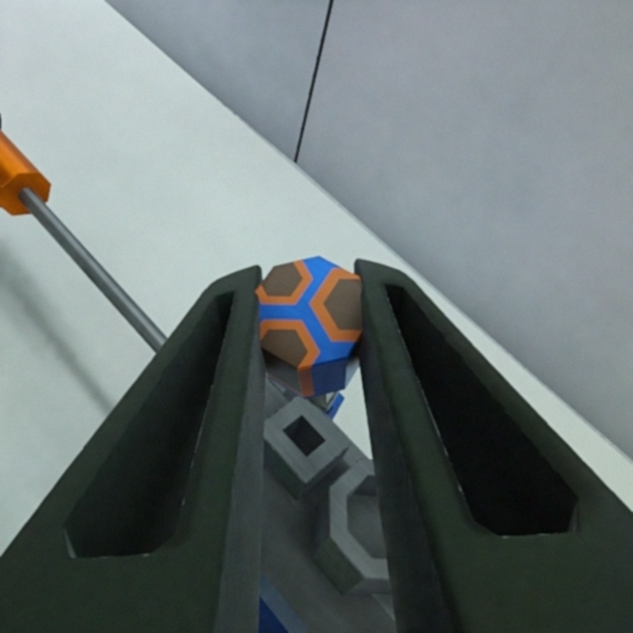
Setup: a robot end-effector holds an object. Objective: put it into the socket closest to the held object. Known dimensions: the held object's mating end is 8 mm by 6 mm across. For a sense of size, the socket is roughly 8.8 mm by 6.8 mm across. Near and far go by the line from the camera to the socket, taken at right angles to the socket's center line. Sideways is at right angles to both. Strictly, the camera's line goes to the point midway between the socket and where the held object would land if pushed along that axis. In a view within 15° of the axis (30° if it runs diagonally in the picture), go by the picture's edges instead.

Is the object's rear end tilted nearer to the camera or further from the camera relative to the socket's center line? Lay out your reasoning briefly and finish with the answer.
Bottom at (317, 391)
30 mm back along its center line: (312, 340)
If it were straight, that would be at (357, 302)
The difference has a component of 46.2 px nearer to the camera
At about 4.83 px/mm, that's 46.2 / 4.83 = 9.6 mm
Its rear end leans asin(9.6 / 30) = 19° that way, so its bottom points further from the camera
=> Nearer

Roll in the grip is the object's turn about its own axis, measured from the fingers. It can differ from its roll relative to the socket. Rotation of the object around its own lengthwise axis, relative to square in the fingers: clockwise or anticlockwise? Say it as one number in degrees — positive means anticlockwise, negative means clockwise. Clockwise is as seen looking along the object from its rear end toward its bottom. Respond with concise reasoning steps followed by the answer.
Across its bottom, its midline runs from (301, 381) to (334, 400)
Square in the fingers, that would run from (298, 392) to (336, 389)
So it's rolled about 35° clockwise
=> -35

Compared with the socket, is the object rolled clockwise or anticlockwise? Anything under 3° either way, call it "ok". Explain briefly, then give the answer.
Across its bottom, its midline runs from (301, 381) to (334, 400)
Matched to the socket, that would run from (304, 377) to (330, 404)
So it's rolled about 15° anticlockwise
=> Anticlockwise

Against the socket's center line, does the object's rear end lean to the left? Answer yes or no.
Yes

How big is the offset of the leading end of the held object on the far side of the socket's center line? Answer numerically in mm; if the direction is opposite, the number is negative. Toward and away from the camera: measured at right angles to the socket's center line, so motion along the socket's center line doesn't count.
-0.9

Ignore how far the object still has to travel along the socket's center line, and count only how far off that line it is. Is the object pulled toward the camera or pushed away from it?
pulled
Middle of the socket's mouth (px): (304, 435)
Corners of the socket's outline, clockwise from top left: (281, 430), (301, 414), (326, 440), (306, 457)
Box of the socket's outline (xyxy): [281, 414, 326, 457]
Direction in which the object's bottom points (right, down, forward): [0.03, 0.39, 0.92]
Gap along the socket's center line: 22.1 mm
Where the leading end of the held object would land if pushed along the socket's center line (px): (297, 435)
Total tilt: 20°
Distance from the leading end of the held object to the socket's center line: 1.7 mm
